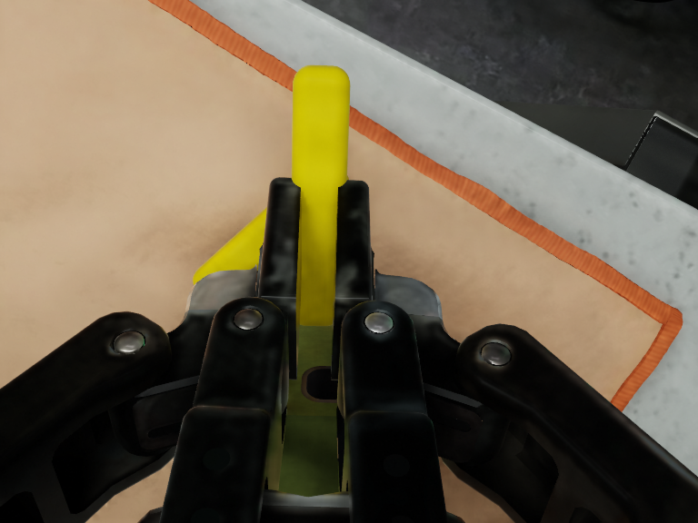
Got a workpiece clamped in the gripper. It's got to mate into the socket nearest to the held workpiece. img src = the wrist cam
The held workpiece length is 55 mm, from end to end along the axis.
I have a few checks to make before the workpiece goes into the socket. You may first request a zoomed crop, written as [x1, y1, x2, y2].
[80, 0, 480, 400]
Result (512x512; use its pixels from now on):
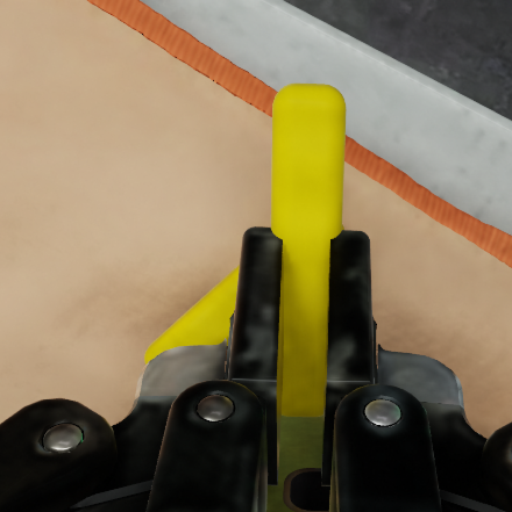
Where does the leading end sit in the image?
[302, 412]
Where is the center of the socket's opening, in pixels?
[324, 490]
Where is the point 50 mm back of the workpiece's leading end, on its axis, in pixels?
[309, 117]
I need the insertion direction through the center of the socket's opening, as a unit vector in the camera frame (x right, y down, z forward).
[-0.04, 0.87, 0.48]
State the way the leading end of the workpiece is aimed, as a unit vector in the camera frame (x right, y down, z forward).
[-0.04, 0.95, 0.32]
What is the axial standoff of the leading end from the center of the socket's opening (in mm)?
14 mm
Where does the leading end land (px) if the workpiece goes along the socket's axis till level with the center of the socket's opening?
[300, 476]
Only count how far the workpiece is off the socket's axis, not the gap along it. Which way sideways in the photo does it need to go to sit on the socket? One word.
right
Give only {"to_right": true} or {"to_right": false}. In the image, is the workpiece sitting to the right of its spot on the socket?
{"to_right": false}
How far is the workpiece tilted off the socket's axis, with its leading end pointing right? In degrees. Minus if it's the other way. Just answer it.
0
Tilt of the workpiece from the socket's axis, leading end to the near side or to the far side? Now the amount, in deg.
near side, 10 deg
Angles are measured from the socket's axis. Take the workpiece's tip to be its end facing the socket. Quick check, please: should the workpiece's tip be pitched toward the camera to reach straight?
No
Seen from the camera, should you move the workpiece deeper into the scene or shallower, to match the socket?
Shallower
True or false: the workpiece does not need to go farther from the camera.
True
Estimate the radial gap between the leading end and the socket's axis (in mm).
6 mm
